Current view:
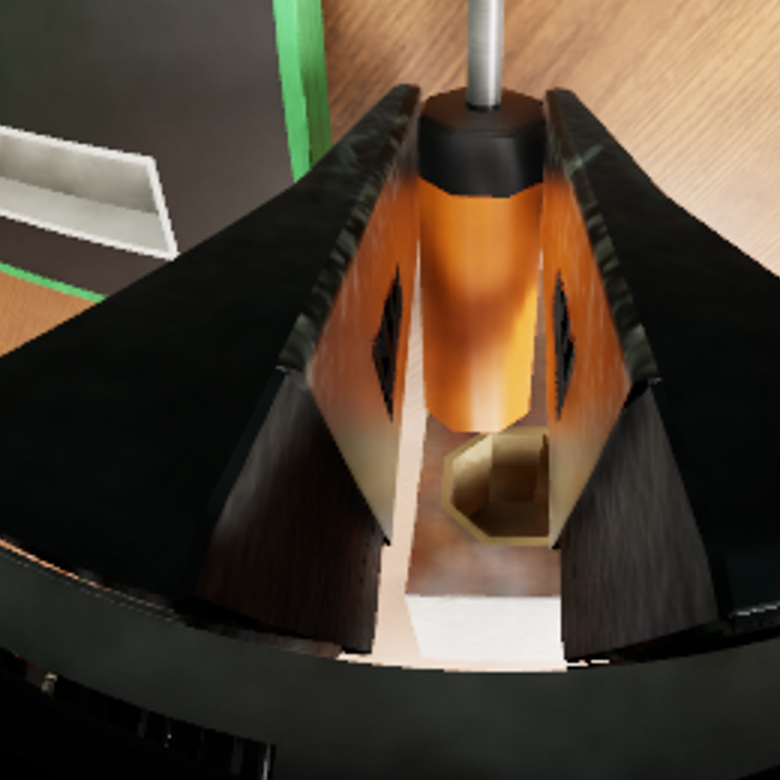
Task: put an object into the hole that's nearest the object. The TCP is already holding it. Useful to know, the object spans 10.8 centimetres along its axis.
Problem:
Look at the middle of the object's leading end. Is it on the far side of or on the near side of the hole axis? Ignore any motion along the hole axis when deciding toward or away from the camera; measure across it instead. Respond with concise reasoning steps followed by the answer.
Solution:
Leading end at (476, 400), hole at (517, 483)
Gap along the axis ≈ 2.4 mm
Pushed straight in, it lands at (476, 407)
Its miss has a component of 74.5 px to the far side
Scale that way ≈ 4.45 px/mm
Offset = 74.5 / 4.45 = 16.7 mm
Answer: far side

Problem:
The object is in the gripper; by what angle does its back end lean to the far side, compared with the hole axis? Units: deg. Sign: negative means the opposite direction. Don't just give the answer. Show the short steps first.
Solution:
If it were straight, the object would be seen about 35° from end-on
It's seen about 43° from end-on
Its back end leans 43 - 35 = 8° to the far side, so its leading end points to the near side
Answer: 8

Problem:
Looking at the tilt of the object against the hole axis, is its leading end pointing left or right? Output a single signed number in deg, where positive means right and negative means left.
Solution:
0
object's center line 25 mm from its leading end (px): (479, 299)
